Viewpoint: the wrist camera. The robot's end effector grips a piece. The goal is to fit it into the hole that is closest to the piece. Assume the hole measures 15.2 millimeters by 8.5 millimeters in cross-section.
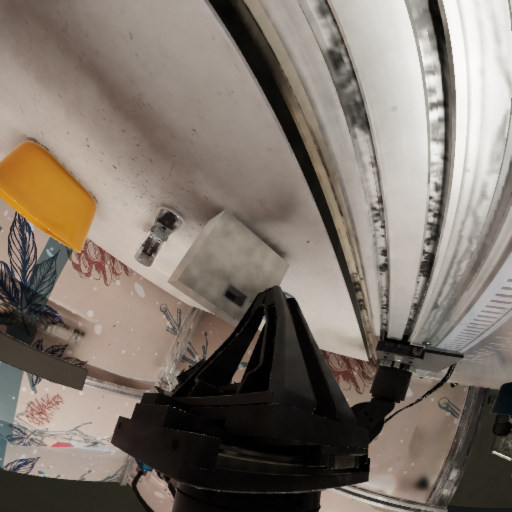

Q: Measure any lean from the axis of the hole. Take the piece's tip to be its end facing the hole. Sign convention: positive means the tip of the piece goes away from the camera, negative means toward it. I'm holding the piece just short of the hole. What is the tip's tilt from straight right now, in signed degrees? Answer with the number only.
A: -8
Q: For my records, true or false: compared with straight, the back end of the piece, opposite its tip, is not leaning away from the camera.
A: False
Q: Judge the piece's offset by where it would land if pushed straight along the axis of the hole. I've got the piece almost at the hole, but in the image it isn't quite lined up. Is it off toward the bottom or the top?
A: bottom
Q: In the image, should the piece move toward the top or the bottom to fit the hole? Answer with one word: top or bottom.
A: top
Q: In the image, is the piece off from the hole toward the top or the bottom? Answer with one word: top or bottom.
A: bottom
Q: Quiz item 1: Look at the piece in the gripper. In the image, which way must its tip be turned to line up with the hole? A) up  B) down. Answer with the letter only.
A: A
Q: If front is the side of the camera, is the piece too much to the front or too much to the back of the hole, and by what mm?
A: Too much to the back, 7.9 mm.
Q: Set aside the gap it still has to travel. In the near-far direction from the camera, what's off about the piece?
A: It's too far from the camera.
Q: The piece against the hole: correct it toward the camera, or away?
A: toward the camera
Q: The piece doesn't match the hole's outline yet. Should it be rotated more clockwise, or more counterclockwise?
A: It should be rotated more clockwise.
